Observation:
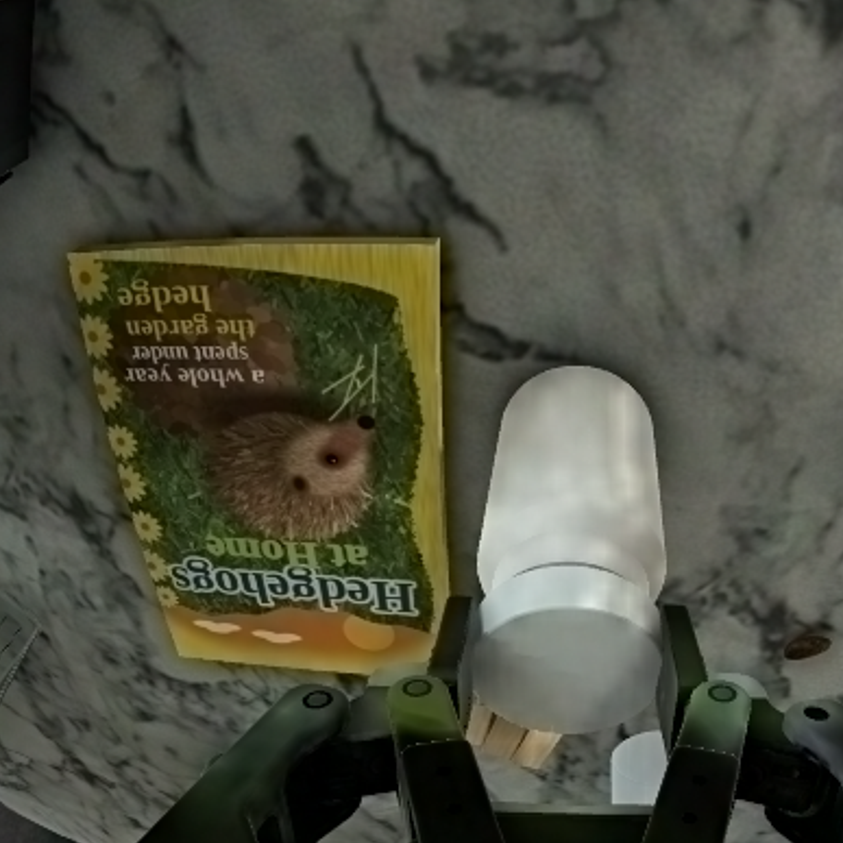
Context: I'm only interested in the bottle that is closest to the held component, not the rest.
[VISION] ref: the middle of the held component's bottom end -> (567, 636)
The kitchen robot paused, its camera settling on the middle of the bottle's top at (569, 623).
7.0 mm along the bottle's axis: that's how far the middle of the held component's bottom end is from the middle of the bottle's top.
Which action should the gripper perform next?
Shift the held component 2.4 mm further from the camera. Then slide it straight on.
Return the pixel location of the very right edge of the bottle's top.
(650, 626)
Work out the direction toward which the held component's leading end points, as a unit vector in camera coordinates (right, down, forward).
[0.01, -0.67, 0.74]
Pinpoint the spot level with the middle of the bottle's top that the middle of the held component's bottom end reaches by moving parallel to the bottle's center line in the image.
(568, 616)
